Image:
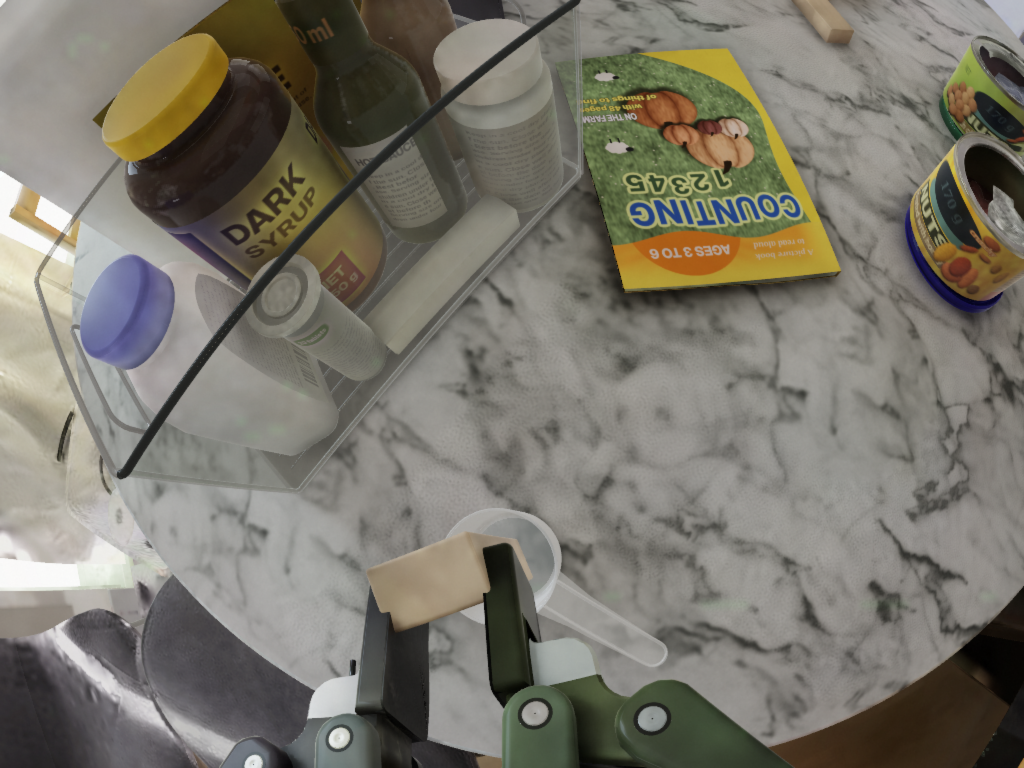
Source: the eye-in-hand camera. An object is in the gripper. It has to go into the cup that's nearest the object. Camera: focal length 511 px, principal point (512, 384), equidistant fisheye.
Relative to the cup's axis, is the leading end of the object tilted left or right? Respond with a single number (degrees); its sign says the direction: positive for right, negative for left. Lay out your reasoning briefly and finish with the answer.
Leading end at (492, 571)
50 mm back along its center line: (457, 578)
If it were straight, that would be at (457, 591)
The difference has a component of 0.4 px left
At about 3.78 px/mm, that's 0.4 / 3.78 = 0.1 mm
Its back end leans asin(0.1 / 50) = 0° that way
Final answer: 0
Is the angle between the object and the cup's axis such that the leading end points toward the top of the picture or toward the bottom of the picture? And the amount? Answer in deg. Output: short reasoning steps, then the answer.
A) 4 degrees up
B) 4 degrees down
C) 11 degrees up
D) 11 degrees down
Leading end at (492, 571)
50 mm back along its center line: (457, 578)
If it were straight, that would be at (457, 591)
The difference has a component of 12.6 px toward the top of the picture
At about 3.77 px/mm, that's 12.6 / 3.77 = 3.3 mm
Its back end leans asin(3.3 / 50) = 4° that way, so its leading end points toward the bottom of the picture
Final answer: B
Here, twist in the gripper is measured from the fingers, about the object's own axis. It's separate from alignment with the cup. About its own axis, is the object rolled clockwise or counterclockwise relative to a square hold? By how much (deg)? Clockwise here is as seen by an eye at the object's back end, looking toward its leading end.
8 degrees counterclockwise
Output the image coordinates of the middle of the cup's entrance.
(496, 567)
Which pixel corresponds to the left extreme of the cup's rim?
(440, 566)
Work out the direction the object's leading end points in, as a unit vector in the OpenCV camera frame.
[0.15, 0.32, 0.94]
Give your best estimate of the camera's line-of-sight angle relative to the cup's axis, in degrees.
12
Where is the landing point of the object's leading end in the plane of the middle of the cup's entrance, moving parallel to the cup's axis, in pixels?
(501, 566)
